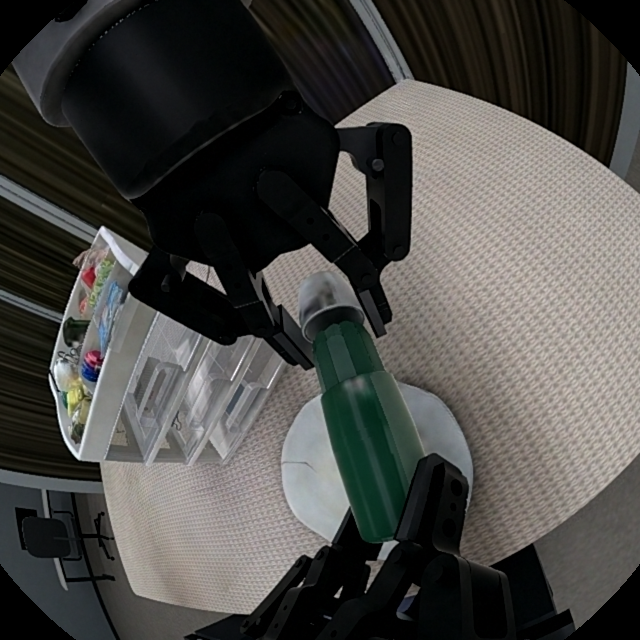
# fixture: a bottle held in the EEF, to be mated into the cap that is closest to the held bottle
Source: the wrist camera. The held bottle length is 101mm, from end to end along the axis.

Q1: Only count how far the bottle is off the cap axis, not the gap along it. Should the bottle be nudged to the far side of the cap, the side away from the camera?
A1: Yes

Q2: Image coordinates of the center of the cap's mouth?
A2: (334, 326)

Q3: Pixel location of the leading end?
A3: (339, 337)

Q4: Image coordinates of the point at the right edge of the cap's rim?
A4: (362, 316)

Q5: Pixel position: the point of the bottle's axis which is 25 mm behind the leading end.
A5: (353, 378)

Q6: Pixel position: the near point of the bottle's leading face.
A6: (334, 322)

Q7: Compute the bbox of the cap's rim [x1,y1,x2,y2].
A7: [306, 306, 362, 343]

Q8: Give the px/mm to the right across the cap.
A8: 1.7

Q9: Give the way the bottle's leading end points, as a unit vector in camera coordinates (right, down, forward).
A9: [-0.25, -0.77, 0.58]

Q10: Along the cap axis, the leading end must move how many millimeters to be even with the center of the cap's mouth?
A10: 13 mm

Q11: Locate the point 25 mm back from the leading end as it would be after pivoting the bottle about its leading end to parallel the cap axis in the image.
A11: (353, 378)

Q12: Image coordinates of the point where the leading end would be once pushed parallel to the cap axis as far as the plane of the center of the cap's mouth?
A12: (332, 319)
